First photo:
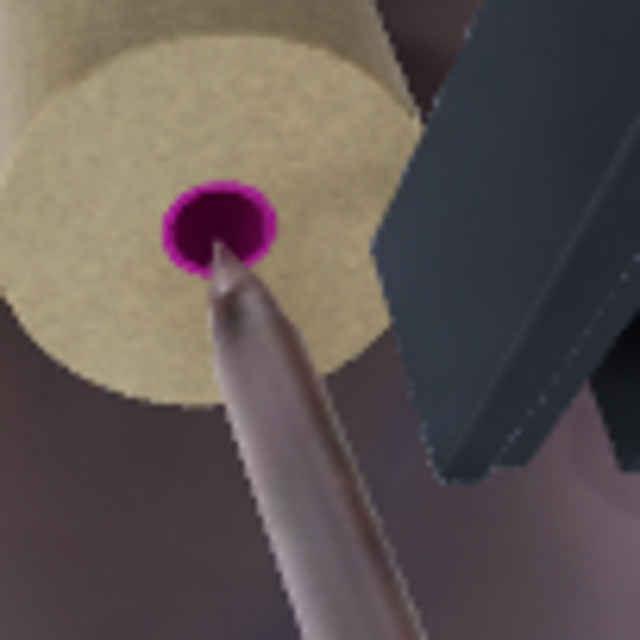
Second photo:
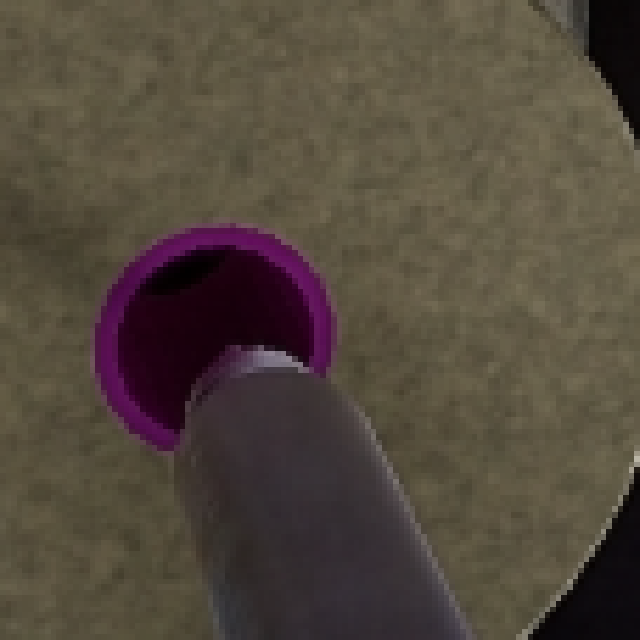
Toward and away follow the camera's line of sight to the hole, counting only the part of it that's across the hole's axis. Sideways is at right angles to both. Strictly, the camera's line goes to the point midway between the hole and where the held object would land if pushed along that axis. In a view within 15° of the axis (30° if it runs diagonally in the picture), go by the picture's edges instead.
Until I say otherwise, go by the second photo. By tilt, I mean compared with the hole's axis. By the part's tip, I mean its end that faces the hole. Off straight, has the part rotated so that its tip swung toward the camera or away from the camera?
Away from the camera
